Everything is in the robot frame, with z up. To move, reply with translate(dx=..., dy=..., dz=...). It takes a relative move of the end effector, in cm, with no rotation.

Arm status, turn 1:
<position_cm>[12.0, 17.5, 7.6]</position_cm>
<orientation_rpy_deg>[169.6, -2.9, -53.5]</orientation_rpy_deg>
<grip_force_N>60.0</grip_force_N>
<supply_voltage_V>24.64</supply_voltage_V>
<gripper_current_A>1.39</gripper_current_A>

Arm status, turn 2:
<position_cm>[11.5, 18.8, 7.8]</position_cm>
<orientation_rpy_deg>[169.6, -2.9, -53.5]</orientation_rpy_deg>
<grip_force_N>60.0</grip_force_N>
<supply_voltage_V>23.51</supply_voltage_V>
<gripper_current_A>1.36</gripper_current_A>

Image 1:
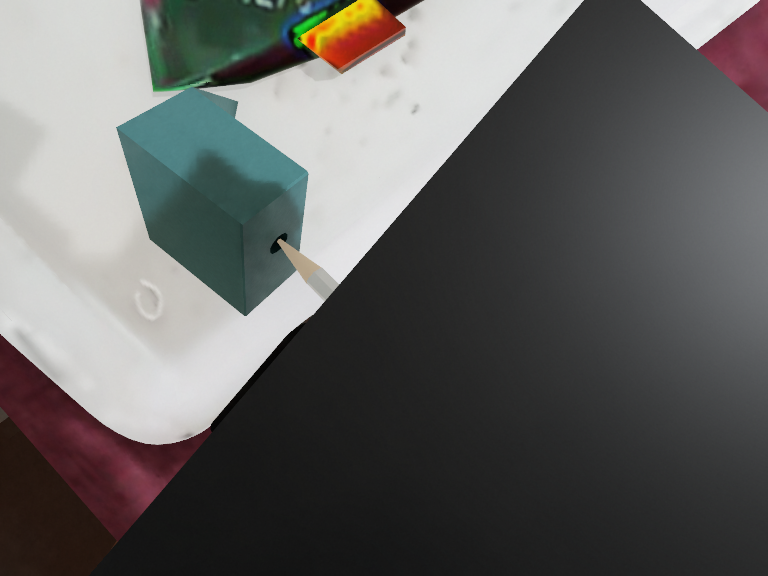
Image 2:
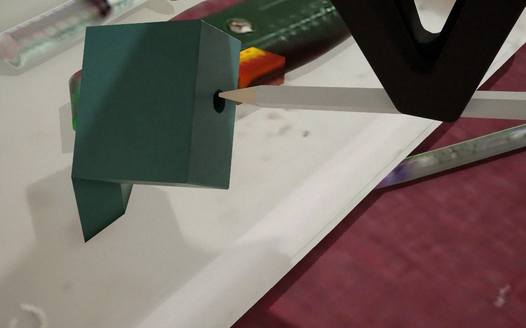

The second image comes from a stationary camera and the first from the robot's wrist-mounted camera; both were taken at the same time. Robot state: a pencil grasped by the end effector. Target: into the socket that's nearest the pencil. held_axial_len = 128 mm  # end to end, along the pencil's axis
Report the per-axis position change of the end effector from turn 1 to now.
[-0.5, 1.3, 0.2]
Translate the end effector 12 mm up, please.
translate(dx=0.0, dy=0.0, dz=1.2)
